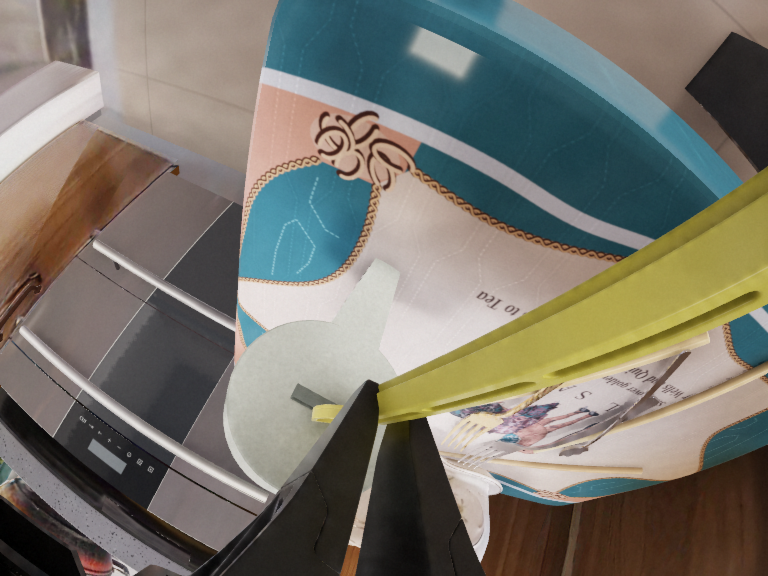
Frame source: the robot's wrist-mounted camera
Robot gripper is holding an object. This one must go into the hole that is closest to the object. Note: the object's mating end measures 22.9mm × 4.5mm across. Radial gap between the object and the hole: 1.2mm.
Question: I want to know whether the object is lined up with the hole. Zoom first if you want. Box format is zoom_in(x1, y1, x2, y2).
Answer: zoom_in(270, 270, 480, 480)
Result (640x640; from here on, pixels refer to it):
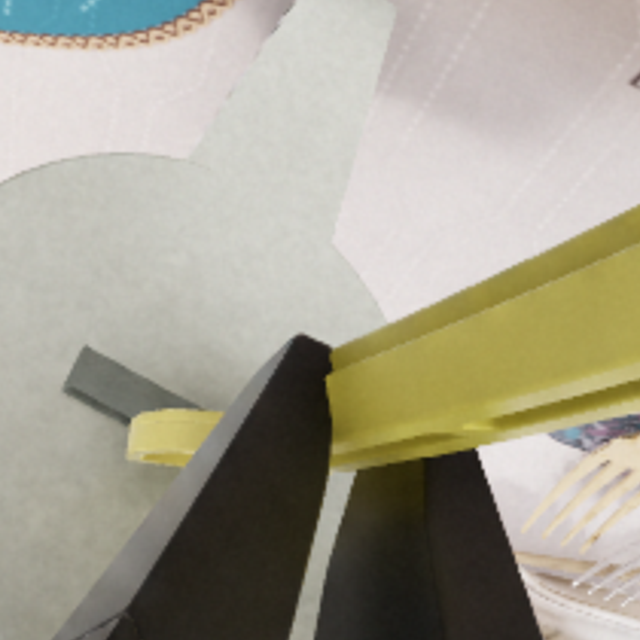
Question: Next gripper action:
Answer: Tilt the object's rear end 2° to the right and 6° toward the top of the picture, pivoting on its leading end. Twist it 18° clockwise, as seen from its rear end. Move the object 5.5 mm to the left and 4.9 mm toward the top of the picture. Then slide it straight in.
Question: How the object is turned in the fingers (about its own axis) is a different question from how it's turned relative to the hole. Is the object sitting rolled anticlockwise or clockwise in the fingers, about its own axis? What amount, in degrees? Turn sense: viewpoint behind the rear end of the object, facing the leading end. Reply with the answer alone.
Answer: anticlockwise, 14°
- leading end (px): x=207, y=455
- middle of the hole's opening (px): x=161, y=415
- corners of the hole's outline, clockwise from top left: x=84, y=344, x=259, y=437, x=239, y=484, x=60, y=390
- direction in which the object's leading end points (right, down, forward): [-0.38, 0.39, 0.84]
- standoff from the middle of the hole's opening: 2.2 mm
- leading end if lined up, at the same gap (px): x=166, y=411
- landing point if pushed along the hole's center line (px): x=201, y=458
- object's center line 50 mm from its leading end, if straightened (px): x=390, y=348
